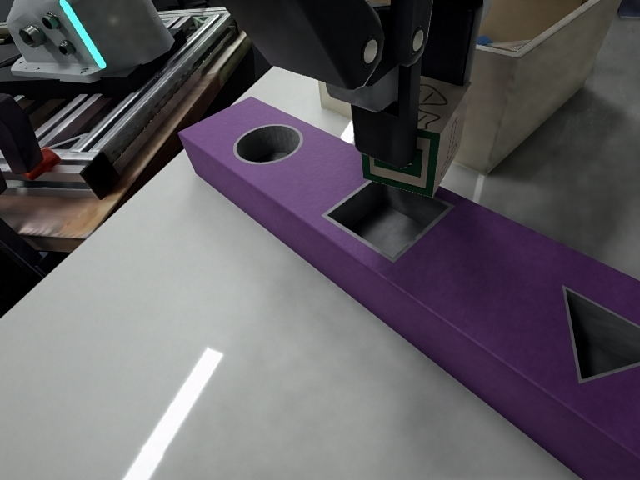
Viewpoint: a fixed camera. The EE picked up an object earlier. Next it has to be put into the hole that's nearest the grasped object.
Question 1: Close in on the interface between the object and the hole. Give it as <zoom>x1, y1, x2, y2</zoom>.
<zoom>260, 10, 560, 310</zoom>
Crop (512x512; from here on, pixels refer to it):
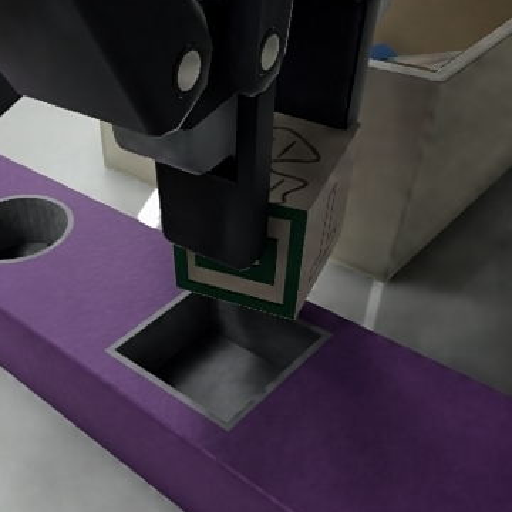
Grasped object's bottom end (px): (258, 262)
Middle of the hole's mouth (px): (216, 342)
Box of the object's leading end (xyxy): [175, 212, 340, 321]
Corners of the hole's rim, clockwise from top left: (114, 349), (209, 278), (322, 335), (226, 423)
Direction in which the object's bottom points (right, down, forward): [0.16, 0.60, 0.79]
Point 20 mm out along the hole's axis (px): (220, 274)
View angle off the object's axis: 49°
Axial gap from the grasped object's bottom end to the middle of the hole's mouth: 11 mm
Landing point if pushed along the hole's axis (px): (254, 297)
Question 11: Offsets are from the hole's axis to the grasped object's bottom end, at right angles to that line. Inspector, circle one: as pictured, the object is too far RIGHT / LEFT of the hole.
Right
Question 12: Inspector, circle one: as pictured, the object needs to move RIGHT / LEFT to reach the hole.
Left
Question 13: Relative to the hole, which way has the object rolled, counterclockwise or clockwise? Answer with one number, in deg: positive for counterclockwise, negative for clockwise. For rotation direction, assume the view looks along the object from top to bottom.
15
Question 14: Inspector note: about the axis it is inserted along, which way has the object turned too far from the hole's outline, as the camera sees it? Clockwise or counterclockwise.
counterclockwise
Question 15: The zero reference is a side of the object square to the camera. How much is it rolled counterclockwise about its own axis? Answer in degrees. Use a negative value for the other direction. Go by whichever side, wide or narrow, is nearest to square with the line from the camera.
-20
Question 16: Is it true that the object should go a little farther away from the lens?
No
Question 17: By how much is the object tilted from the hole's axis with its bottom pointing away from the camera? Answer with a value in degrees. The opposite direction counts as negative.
5
